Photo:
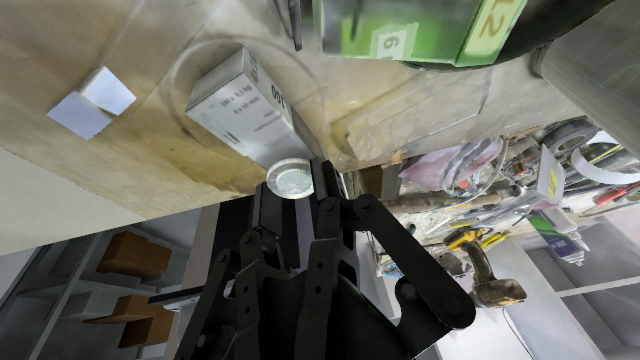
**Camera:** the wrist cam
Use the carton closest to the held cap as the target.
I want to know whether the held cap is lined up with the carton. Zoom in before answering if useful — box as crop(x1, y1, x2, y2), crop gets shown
crop(210, 80, 400, 270)
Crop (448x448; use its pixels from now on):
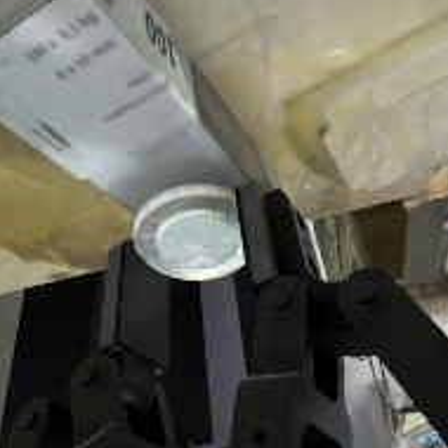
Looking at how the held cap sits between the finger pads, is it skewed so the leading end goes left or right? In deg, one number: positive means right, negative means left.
0
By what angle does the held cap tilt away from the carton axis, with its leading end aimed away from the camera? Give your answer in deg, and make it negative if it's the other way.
5
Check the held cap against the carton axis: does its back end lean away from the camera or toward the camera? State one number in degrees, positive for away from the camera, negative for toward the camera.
-5
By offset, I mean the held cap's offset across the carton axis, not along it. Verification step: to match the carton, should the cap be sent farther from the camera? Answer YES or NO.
NO
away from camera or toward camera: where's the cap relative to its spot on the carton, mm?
away from camera, 3.9 mm
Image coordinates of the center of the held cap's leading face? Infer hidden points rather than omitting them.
(198, 229)
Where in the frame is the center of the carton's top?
(198, 204)
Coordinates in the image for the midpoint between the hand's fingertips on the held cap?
(199, 243)
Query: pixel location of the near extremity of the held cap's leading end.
(194, 181)
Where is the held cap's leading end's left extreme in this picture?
(134, 234)
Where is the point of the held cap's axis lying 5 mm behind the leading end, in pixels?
(199, 241)
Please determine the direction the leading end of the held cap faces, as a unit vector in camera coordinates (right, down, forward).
[-0.12, -0.73, 0.67]
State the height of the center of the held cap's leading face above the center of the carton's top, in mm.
7.2 mm
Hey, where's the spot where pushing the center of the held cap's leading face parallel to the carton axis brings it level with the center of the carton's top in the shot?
(196, 212)
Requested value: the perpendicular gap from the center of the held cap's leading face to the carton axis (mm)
3.9 mm
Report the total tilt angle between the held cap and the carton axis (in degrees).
5 degrees
